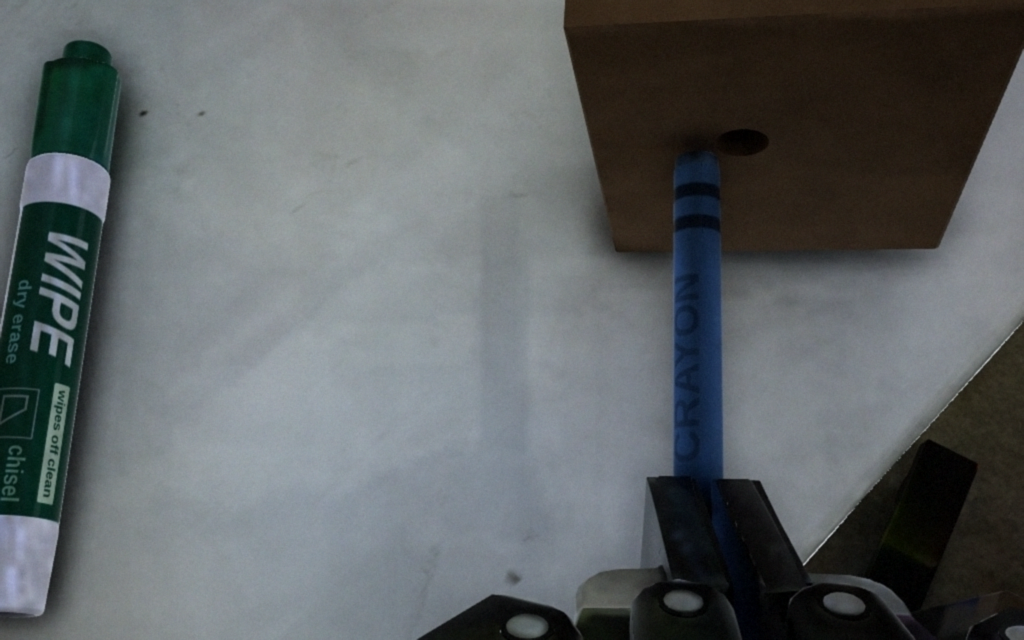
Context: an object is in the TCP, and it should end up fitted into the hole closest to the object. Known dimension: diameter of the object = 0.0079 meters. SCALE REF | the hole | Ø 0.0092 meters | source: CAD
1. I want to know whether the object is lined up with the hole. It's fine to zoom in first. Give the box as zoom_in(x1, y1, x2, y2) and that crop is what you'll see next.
zoom_in(560, 100, 800, 340)
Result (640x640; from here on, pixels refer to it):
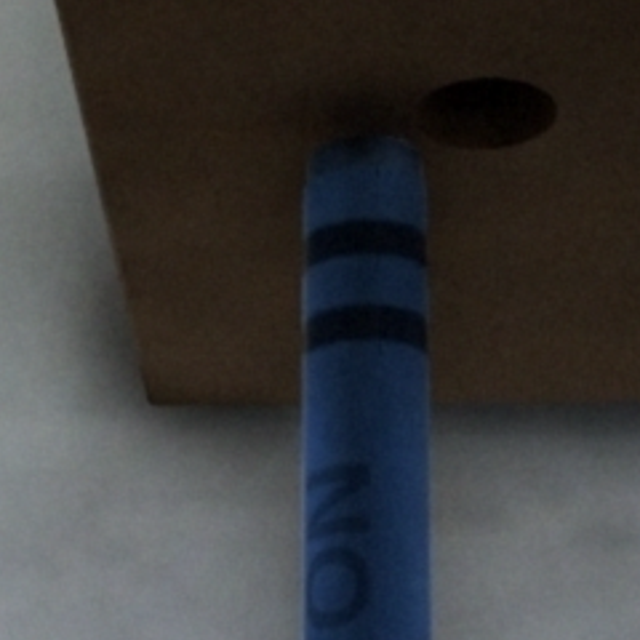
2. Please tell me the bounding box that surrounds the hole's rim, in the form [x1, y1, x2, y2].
[413, 78, 557, 149]
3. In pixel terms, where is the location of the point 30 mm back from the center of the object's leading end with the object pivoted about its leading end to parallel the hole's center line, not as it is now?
x=359, y=586
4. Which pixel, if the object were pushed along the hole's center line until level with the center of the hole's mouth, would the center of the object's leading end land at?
x=365, y=117
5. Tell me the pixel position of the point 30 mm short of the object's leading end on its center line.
x=366, y=597
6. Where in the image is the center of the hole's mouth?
x=485, y=114
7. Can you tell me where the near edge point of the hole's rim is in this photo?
x=486, y=77
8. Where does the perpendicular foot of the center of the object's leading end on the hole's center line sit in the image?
x=485, y=153
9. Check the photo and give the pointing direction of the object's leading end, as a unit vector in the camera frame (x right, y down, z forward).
[0.04, -0.96, 0.29]
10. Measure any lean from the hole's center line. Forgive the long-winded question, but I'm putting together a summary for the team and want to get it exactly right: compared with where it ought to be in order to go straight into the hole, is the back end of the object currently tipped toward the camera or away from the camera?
Away
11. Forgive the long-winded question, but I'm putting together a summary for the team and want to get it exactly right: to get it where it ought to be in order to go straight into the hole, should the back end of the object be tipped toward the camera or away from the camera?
Toward
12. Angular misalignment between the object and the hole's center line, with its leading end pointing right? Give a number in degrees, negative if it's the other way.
-0.8
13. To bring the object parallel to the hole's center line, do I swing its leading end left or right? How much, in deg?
right, 0.8°
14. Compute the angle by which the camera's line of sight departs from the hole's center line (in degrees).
60.1°
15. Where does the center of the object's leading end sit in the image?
x=364, y=156
